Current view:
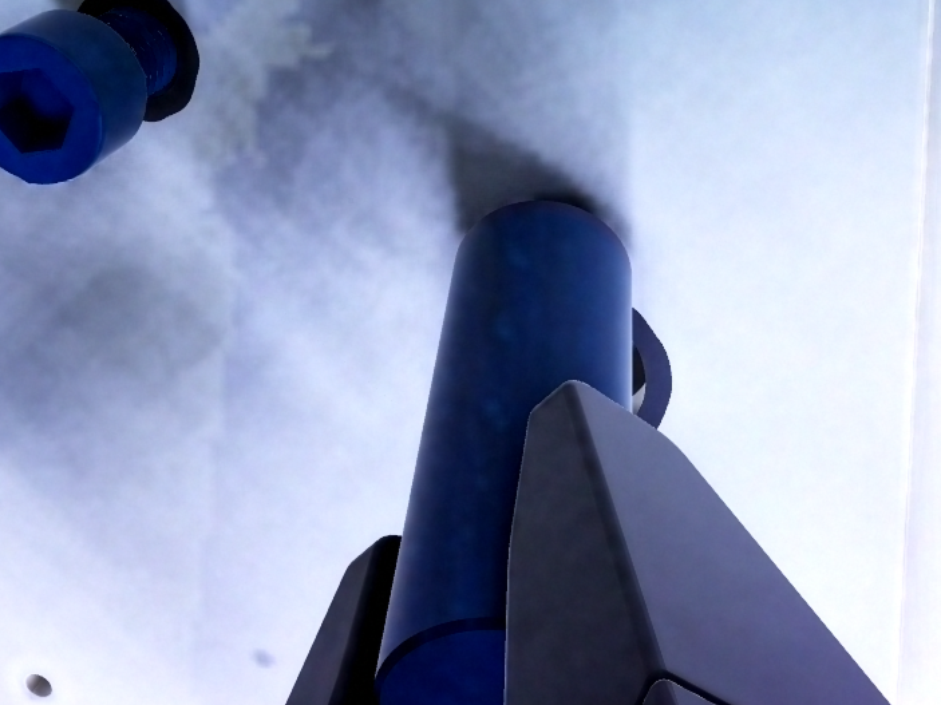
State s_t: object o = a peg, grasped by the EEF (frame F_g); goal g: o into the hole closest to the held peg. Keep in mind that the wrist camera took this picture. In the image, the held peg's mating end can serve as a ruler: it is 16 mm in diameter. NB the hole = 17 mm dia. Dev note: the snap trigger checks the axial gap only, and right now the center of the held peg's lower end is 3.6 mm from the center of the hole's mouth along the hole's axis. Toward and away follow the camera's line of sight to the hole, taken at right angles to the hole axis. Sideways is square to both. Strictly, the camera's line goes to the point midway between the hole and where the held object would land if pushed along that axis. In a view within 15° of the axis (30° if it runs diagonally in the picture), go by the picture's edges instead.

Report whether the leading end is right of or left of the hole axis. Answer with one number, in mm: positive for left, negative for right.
5

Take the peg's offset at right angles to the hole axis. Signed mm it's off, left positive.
5 mm

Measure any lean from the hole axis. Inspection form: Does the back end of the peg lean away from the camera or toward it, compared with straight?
The back end leans 4.8° away from the camera.

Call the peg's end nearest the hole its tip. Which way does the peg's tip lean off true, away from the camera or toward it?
Toward

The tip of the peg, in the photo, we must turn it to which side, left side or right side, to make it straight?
right

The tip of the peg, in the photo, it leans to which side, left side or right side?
left

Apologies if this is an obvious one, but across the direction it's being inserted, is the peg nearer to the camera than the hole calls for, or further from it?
nearer

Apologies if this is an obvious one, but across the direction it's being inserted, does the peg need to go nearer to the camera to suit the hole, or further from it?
further
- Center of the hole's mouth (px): [556, 375]
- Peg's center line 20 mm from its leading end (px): [527, 414]
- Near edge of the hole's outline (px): [591, 304]
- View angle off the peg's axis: 33.5 deg
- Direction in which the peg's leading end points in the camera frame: [0.05, -0.58, 0.81]
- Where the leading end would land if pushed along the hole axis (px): [551, 258]
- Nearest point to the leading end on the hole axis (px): [549, 393]
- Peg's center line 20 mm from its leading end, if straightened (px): [488, 380]
